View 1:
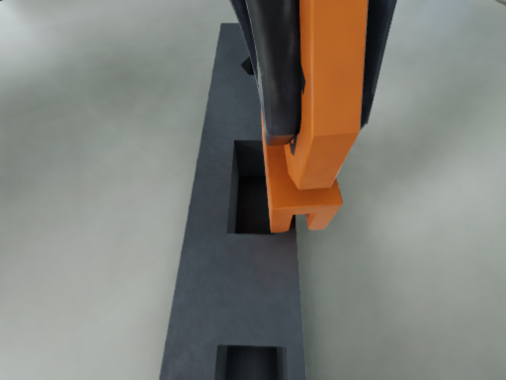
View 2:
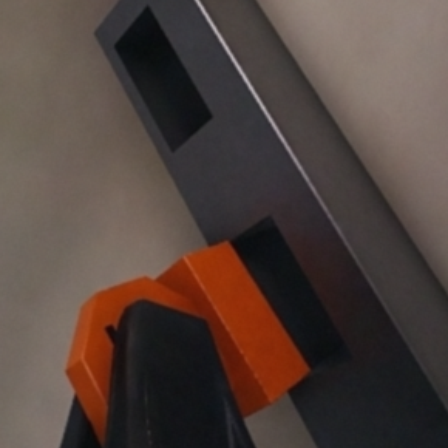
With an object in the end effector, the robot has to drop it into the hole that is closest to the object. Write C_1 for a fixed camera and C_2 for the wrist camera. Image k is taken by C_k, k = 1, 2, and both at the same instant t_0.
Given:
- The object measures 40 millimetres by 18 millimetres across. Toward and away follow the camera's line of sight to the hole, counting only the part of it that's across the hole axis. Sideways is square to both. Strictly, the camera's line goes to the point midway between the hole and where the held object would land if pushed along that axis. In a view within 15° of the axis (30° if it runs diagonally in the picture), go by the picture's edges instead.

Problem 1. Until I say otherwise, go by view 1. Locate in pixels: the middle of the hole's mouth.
(255, 182)
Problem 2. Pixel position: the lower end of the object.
(289, 179)
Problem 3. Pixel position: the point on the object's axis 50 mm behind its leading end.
(314, 35)
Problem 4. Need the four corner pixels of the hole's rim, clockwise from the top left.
(234, 140), (278, 140), (282, 234), (226, 233)
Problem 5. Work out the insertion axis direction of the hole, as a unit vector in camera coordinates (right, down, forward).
[0.00, 0.46, 0.89]
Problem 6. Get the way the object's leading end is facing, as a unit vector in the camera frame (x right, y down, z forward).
[0.07, 0.46, 0.89]
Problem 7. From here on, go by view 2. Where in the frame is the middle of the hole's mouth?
(283, 297)
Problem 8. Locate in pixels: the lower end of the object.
(246, 317)
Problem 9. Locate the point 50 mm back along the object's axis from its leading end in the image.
(123, 386)
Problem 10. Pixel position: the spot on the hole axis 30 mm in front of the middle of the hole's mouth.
(216, 335)
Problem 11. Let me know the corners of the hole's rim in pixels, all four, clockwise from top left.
(222, 245), (269, 214), (354, 358), (297, 381)
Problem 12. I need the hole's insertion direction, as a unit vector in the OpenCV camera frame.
[0.66, -0.12, 0.74]
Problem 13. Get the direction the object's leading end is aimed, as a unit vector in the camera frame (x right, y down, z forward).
[0.62, -0.08, 0.78]
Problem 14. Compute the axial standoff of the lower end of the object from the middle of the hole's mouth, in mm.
2 mm
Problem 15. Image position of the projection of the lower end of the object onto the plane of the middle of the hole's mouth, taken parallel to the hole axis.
(250, 315)
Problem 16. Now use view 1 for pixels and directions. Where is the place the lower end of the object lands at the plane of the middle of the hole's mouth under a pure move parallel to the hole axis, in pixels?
(289, 182)
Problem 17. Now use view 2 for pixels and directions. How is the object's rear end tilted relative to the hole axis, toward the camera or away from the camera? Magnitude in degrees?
Toward, 4°
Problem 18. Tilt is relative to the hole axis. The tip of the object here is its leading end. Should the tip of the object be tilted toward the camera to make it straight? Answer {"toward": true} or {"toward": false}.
{"toward": true}
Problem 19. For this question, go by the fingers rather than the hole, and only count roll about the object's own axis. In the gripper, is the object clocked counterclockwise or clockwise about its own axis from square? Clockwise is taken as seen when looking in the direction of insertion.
Counterclockwise
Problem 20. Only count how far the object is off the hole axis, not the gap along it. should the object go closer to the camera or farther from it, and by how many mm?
closer to the camera, 13 mm
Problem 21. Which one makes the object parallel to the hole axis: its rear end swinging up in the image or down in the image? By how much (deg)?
0°
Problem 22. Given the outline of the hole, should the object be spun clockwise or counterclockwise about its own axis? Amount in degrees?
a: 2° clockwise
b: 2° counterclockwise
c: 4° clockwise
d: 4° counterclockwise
c
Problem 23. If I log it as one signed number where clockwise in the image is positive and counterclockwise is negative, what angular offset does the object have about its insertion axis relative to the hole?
-4°
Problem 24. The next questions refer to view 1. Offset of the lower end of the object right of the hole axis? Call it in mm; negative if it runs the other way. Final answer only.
13
